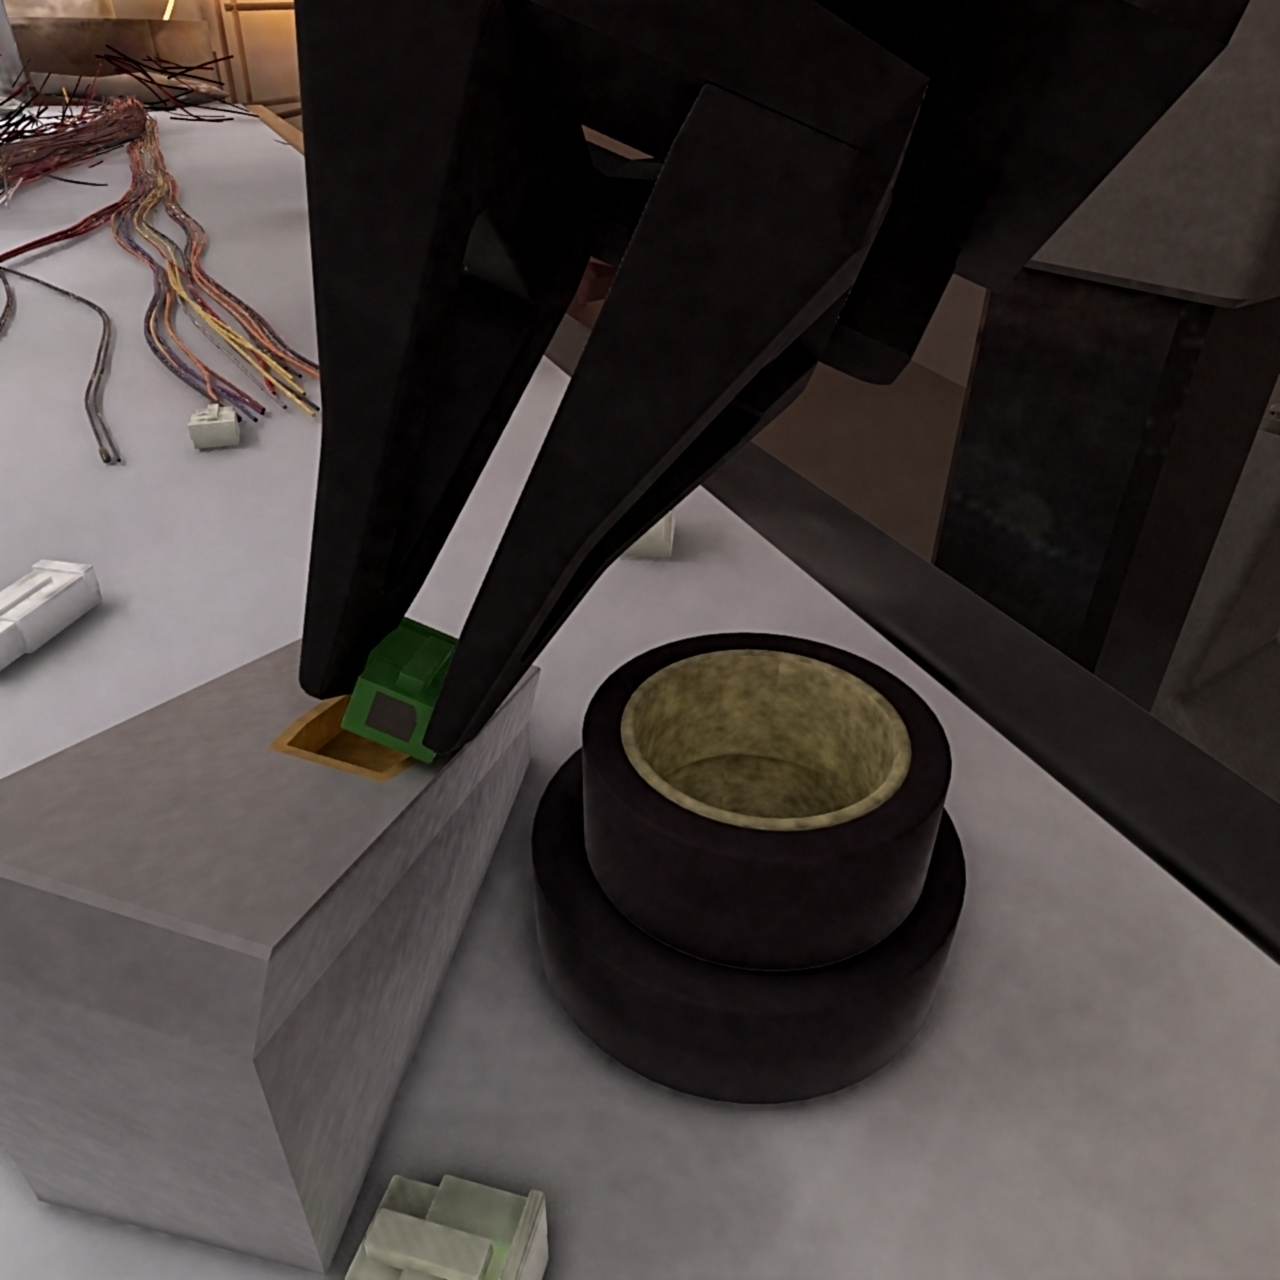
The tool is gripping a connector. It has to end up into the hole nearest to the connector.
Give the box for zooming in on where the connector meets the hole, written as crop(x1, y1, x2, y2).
crop(220, 470, 650, 900)
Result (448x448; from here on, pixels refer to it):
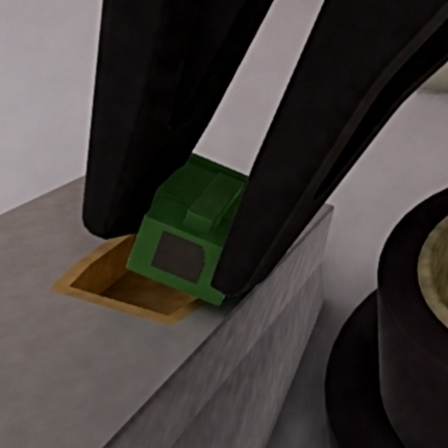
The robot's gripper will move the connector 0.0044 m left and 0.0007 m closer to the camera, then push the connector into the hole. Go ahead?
Not yet. Swing the connector's rear end 9° left and 5° farther from the camera, pivoting on its leading end. Twist it 7° clockwise, as seen from its rear end. Then make that move, and push it straight in.
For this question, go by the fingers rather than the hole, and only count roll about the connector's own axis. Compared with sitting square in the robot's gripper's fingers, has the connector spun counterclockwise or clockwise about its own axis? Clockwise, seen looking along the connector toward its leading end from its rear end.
counterclockwise
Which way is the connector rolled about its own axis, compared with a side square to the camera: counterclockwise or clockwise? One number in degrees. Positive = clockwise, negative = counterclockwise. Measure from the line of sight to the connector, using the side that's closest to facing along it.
7
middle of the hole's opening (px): [156, 271]
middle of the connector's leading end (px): [194, 258]
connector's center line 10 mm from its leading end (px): [220, 191]
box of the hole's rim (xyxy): [69, 233, 237, 314]
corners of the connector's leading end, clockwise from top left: [168, 210], [262, 248], [224, 313], [115, 269]
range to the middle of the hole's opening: 13.3 cm
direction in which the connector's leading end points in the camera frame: [-0.40, 0.87, 0.30]
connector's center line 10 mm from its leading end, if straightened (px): [208, 186]
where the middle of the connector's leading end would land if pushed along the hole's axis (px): [191, 274]
